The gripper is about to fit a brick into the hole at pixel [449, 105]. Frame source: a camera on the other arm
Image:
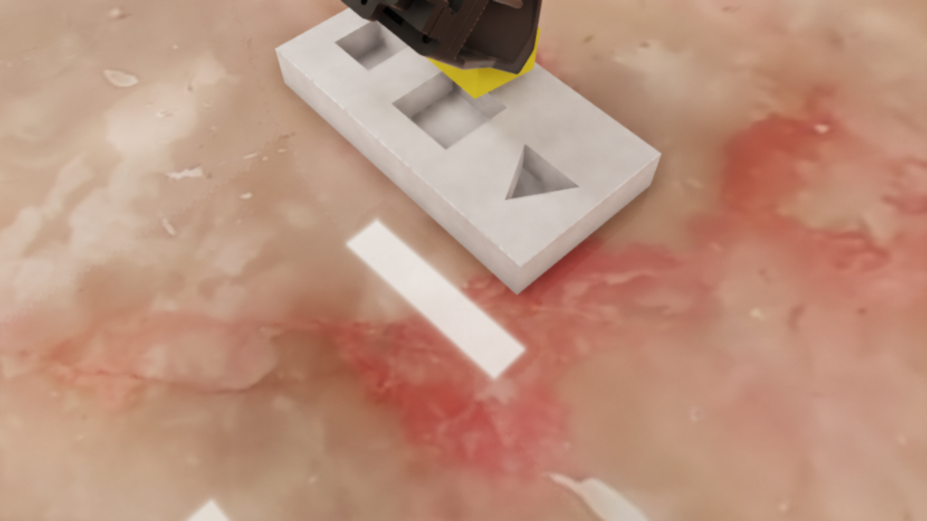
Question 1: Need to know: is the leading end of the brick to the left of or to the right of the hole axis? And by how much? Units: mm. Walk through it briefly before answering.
Lower end at [479, 62], hole at [449, 105]
Gap along the axis ≈ 8.7 mm
Pushed straight in, it lands at [478, 78]
Its miss has a component of 29.4 px to the right
Scale that way ≈ 2.43 px/mm
Offset = 29.4 / 2.43 = 12.1 mm
So: 12.1 mm right

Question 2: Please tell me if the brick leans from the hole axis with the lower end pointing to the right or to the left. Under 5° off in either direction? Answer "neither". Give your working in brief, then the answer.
Lower end at [479, 62]
10 mm back along its center line: [481, 42]
If it were straight, that would be at [479, 43]
The difference has a component of 1.6 px to the right
At about 2.52 px/mm, that's 1.6 / 2.52 = 0.6 mm
Its rear end leans asin(0.6 / 10) = 3° that way, so its lower end points to the left
So: neither

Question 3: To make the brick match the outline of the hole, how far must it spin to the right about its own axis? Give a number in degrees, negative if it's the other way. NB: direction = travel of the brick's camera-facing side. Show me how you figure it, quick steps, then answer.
Across its lower end, its midline runs from [448, 77] to [507, 48]
Matched to the hole, that would run from [450, 78] to [506, 47]
So it's rolled about 3° to the left
So: 3

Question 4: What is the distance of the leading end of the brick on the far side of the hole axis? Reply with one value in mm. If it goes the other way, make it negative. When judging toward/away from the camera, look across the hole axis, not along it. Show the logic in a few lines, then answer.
Lower end at [479, 62], hole at [449, 105]
Gap along the axis ≈ 8.7 mm
Pushed straight in, it lands at [478, 78]
Its miss has a component of 27.0 px further from the camera
Scale that way ≈ 1.75 px/mm
Offset = 27.0 / 1.75 = 15.4 mm
So: 15.4

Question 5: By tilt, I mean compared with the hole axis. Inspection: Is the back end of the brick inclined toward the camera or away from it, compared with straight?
The back end is inclined 4° away from the camera.

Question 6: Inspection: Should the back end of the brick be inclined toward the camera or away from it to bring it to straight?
The back end should be inclined 4° toward the camera.
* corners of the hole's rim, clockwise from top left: [391, 103], [452, 65], [507, 107], [445, 149]
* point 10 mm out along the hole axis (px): [448, 87]
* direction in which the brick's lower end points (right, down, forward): [-0.07, 0.59, 0.80]
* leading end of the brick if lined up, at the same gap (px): [448, 89]
